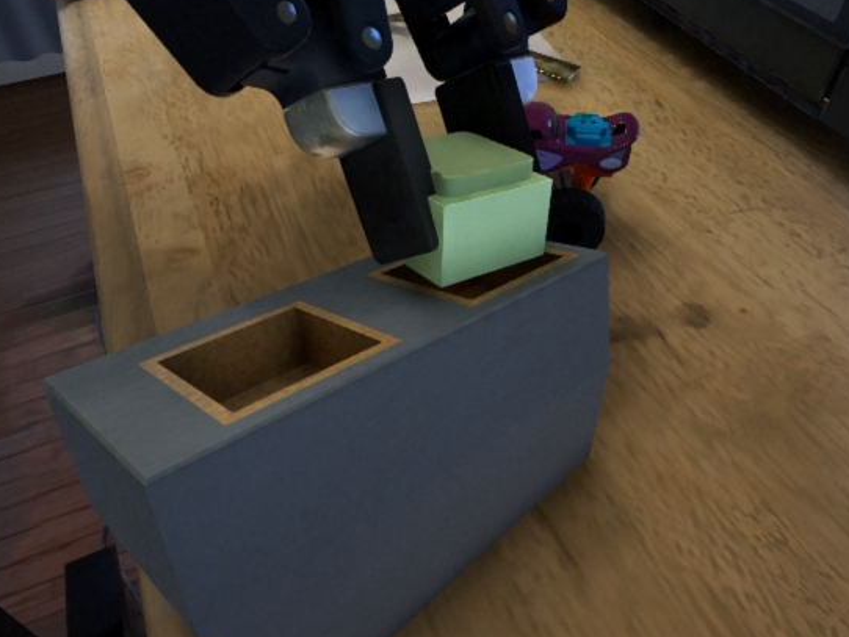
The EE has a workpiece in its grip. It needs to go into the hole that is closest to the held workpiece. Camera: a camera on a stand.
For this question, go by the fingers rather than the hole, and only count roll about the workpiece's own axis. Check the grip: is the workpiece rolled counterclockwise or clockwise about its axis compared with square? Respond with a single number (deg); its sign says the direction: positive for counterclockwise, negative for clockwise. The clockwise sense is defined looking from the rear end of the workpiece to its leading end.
-9.0
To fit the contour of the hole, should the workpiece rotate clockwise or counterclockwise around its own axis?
Counterclockwise
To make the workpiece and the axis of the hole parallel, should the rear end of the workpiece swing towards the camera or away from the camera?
Away
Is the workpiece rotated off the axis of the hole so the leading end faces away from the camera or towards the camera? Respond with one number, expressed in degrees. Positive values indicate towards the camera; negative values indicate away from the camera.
-7.0
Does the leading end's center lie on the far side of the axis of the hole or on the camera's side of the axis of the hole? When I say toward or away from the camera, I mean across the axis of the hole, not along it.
Far side
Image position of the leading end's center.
(453, 246)
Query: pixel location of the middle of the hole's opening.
(471, 264)
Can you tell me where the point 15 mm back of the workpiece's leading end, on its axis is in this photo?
(456, 188)
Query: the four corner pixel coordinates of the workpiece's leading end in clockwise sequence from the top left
(364, 238), (463, 213), (544, 254), (440, 288)
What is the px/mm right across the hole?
4.1
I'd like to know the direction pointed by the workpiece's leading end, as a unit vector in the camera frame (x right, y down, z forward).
[-0.05, 0.86, 0.52]
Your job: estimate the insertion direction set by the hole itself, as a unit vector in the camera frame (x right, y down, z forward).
[0.11, 0.91, 0.41]
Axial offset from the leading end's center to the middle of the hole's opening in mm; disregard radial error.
4.3 mm
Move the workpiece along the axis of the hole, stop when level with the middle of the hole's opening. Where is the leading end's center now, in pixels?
(455, 263)
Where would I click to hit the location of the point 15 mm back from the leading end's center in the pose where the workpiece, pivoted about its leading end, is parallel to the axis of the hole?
(446, 186)
